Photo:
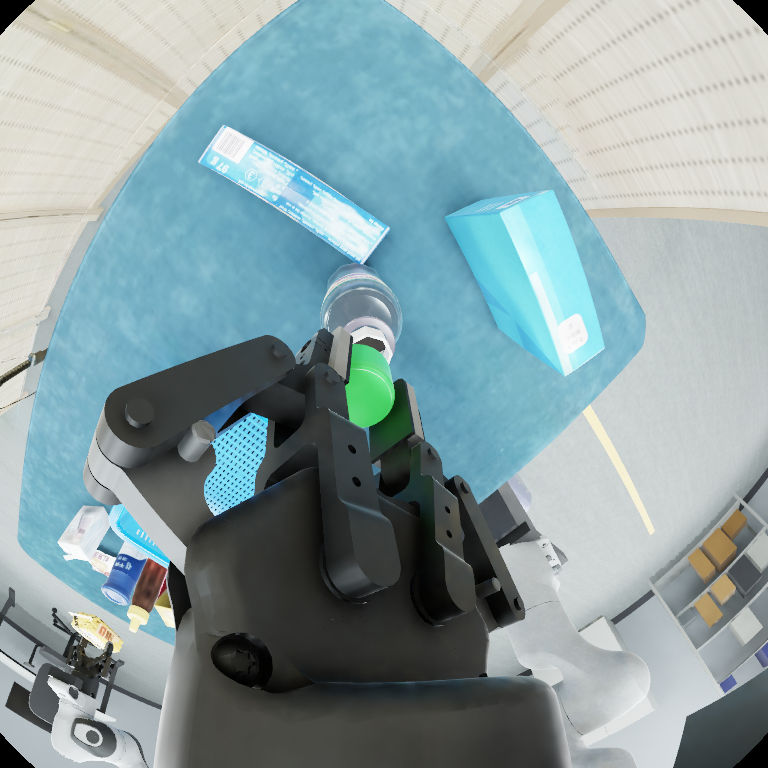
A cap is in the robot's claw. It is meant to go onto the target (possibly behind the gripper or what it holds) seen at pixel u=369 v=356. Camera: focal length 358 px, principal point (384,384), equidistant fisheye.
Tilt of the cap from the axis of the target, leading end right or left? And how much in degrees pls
2.3° right

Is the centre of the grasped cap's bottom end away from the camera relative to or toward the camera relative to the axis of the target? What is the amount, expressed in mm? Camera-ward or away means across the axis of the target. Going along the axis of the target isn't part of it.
5 mm toward

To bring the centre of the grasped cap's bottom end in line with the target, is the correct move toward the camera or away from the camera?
away

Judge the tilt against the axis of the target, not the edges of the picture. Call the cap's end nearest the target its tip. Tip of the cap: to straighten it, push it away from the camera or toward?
Away

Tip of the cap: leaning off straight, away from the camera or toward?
Toward
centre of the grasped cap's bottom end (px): (355,375)
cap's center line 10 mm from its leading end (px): (356,387)
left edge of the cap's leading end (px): (321,380)
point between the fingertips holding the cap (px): (361,378)
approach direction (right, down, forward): [-0.11, -0.41, 0.91]
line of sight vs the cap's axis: 29.4°
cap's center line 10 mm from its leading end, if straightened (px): (356,385)
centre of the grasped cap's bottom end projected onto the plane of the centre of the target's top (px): (353,350)
